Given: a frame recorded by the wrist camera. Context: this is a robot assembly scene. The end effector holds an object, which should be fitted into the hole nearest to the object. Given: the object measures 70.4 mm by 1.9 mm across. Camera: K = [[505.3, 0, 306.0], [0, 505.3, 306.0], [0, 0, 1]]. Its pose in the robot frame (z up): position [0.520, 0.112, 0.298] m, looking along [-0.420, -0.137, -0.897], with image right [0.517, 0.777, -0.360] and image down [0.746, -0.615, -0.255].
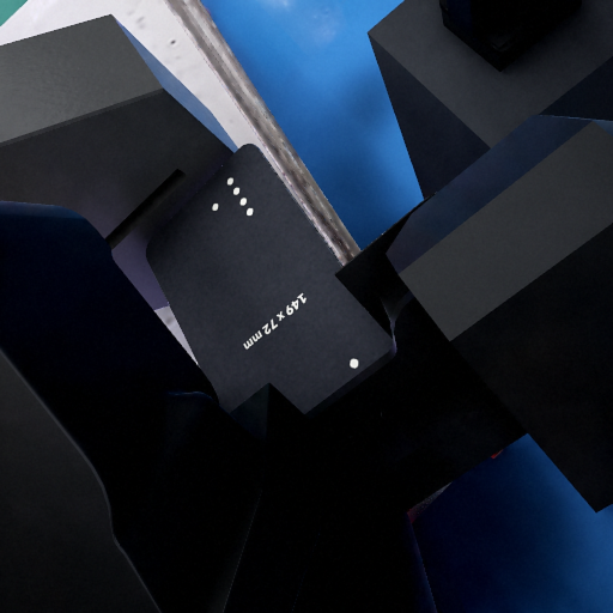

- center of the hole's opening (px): [120, 233]
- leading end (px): [194, 196]
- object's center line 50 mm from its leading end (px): [245, 282]
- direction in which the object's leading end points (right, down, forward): [-0.49, -0.77, 0.42]
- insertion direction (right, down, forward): [-0.52, -0.75, 0.42]
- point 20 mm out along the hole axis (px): [137, 267]
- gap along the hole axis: 2.0 mm
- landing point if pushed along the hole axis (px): [192, 193]
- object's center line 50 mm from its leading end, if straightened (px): [248, 280]
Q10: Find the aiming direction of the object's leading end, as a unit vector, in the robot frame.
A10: [-1.00, 0.03, 0.00]
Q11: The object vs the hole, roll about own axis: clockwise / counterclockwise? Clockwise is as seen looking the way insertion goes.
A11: counterclockwise
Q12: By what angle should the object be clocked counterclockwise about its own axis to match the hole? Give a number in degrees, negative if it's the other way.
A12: -6
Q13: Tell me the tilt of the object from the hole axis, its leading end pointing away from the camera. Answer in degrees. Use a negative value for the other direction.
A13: -1
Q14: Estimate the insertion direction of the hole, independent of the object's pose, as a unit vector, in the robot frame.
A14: [-1.00, 0.00, 0.00]
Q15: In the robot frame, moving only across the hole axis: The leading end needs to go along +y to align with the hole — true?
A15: no
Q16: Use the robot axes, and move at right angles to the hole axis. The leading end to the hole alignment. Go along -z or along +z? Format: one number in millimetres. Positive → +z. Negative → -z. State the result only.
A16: 10.0
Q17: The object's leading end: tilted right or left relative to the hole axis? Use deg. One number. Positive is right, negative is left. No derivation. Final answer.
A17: 2
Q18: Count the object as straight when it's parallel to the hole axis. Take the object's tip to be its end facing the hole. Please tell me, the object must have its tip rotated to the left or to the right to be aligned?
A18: To the left.
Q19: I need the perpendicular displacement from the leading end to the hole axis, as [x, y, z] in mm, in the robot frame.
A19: [0.0, -33.5, 10.0]
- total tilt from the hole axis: 2°
